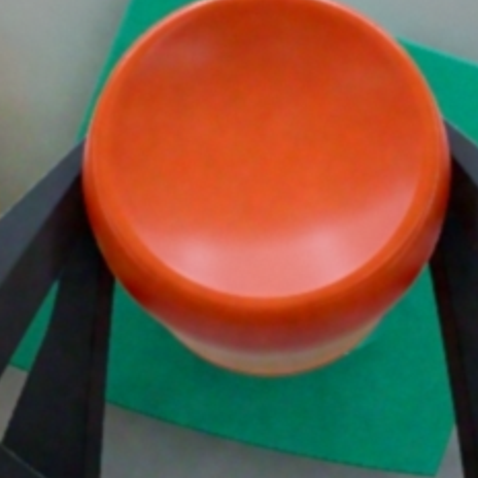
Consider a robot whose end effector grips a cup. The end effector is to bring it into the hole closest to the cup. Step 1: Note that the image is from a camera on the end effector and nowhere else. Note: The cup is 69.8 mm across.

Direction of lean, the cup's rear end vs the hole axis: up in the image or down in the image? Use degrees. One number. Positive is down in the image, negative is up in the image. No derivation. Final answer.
-12.3
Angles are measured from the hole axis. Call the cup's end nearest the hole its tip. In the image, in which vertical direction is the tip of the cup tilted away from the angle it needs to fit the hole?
Down
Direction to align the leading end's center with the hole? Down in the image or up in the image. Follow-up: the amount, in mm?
0.5 mm up
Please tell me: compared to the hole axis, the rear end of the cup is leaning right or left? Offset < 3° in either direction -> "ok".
left
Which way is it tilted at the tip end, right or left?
right
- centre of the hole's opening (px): [311, 241]
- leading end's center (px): [271, 245]
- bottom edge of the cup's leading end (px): [270, 375]
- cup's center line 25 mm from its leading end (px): [270, 227]
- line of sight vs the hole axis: 10.8°
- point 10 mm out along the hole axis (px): [318, 243]
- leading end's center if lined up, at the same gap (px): [318, 243]
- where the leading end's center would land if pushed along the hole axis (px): [266, 244]
